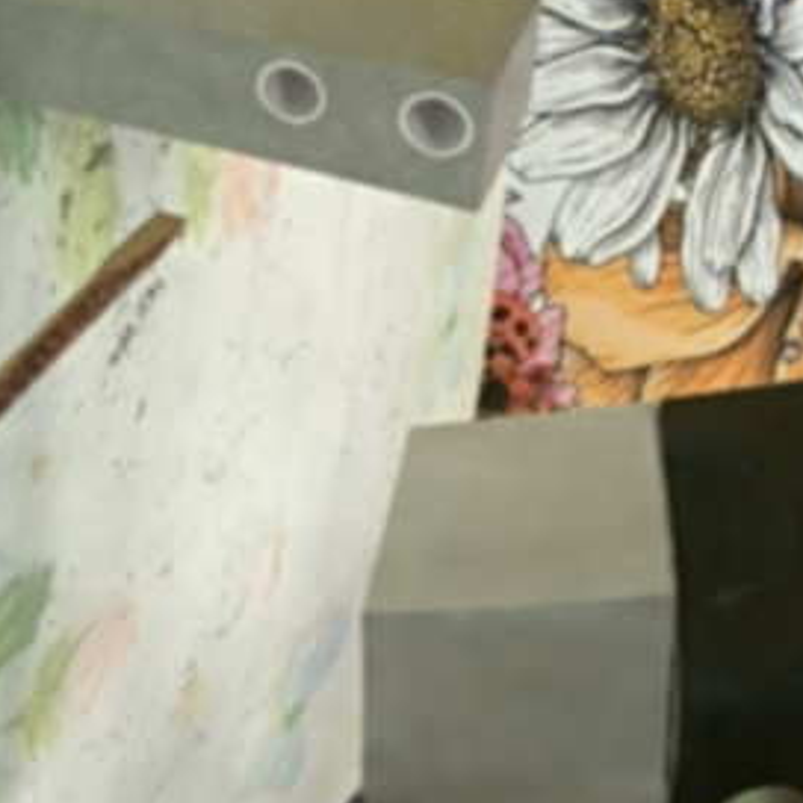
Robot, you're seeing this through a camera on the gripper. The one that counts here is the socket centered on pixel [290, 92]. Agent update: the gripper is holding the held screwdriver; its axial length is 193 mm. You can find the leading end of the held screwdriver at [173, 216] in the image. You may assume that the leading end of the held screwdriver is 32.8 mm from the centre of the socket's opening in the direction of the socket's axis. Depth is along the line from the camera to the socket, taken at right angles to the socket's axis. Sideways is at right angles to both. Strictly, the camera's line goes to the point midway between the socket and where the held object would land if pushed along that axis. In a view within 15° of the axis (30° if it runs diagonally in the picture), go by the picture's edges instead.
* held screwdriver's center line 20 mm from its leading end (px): [106, 285]
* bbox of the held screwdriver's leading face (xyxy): [158, 209, 188, 223]
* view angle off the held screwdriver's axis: 43.5°
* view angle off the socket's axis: 34.7°
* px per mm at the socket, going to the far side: 4.8
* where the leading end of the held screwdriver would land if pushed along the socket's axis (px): [259, 123]
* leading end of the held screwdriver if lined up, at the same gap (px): [207, 184]
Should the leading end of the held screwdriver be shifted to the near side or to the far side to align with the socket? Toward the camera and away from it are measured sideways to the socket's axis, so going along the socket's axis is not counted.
near side
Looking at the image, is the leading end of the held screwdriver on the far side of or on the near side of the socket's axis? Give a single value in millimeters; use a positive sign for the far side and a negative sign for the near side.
9.4
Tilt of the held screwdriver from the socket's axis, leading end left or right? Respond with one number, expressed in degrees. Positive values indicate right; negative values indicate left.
0.6
